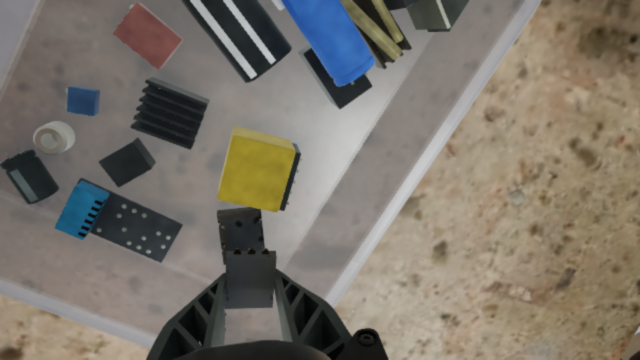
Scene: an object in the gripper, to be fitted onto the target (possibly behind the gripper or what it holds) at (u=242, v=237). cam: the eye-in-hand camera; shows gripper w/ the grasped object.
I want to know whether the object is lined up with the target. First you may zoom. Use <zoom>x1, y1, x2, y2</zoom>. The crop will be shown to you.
<zoom>170, 170, 350, 350</zoom>
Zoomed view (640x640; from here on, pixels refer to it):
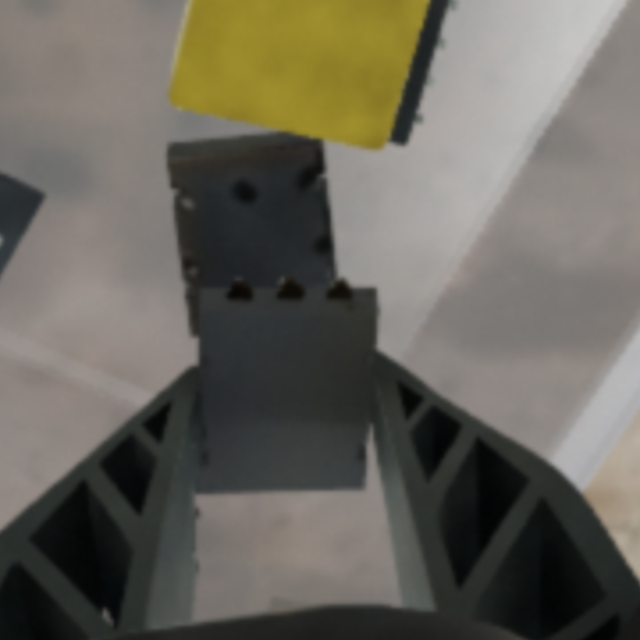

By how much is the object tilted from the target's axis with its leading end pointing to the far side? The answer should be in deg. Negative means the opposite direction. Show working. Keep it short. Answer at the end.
Leading end at (284, 378)
10 mm back along its center line: (286, 435)
If it were straight, that would be at (285, 425)
The difference has a component of 10.2 px to the far side
At about 7.95 px/mm, that's 10.2 / 7.95 = 1.3 mm
Its back end leans asin(1.3 / 10) = 7° that way, so its leading end points to the near side
Answer: -7

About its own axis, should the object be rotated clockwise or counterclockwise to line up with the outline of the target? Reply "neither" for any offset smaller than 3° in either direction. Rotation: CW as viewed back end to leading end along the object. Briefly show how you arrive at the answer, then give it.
Across its leading end, its midline runs from (198, 379) to (369, 377)
Matched to the target, that would run from (199, 389) to (368, 367)
So it's rolled about 8° clockwise
Answer: Counterclockwise

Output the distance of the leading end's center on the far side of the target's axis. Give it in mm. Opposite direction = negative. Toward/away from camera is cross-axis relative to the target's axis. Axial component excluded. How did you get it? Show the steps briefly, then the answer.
Leading end at (284, 378), target at (256, 241)
Gap along the axis ≈ 22.6 mm
Pushed straight on, it lands at (283, 287)
Its miss has a component of 47.2 px to the far side
Scale that way ≈ 7.05 px/mm
Offset = 47.2 / 7.05 = 6.7 mm
Answer: 6.7

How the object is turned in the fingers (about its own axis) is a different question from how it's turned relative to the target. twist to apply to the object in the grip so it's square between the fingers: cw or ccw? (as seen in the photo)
ccw

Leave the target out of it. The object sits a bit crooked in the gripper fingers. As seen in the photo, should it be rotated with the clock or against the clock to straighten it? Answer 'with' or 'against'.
against

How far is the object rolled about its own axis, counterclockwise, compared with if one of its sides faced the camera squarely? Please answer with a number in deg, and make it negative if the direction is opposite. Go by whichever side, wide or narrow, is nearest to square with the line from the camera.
-4

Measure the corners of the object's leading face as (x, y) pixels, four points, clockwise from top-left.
(200, 286), (376, 285), (362, 462), (196, 467)

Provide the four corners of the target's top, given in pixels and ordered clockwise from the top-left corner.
(164, 156), (324, 139), (342, 321), (189, 339)

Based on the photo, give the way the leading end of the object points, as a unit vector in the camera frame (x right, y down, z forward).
[-0.16, -0.43, 0.89]

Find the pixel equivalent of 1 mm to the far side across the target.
7.1

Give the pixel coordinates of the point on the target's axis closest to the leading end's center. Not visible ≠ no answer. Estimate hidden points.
(253, 327)
